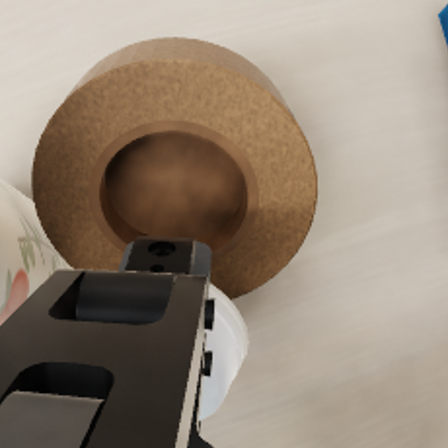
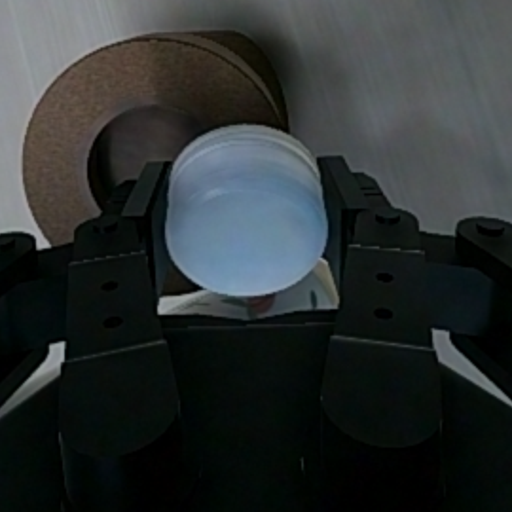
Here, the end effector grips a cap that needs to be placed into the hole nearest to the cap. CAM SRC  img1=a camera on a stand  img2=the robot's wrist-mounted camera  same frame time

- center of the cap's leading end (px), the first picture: (180, 327)
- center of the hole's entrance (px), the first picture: (173, 199)
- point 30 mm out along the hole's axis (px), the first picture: (169, 257)
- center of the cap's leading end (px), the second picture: (245, 188)
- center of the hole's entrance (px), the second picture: (156, 172)
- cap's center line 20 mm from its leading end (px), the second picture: (247, 240)
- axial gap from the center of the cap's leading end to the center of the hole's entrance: 24.7 mm
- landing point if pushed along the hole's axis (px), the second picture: (244, 163)
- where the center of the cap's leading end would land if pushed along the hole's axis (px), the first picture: (182, 276)

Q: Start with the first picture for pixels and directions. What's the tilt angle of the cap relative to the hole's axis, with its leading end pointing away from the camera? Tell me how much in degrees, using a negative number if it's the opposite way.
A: -2

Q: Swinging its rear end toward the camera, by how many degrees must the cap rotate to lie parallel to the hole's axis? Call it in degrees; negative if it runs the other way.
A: 2

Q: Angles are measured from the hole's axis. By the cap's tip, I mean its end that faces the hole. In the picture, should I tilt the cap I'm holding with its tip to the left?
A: Yes

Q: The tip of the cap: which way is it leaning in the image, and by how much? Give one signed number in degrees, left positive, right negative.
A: -19°

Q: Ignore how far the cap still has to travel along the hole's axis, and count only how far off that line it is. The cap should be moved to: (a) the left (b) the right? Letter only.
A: a

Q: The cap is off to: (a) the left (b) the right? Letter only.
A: b

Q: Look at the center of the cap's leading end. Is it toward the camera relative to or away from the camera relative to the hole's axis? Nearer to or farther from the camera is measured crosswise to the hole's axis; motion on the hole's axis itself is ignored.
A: away

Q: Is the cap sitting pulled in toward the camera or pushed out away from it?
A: Pushed out away from the camera, 27.8 mm.

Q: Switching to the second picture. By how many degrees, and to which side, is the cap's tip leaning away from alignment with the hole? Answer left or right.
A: 6 degrees, left

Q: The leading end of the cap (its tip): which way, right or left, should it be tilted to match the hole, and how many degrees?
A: Right, 6°

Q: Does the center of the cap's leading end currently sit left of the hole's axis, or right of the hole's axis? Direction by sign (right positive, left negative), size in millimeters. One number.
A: 26.2
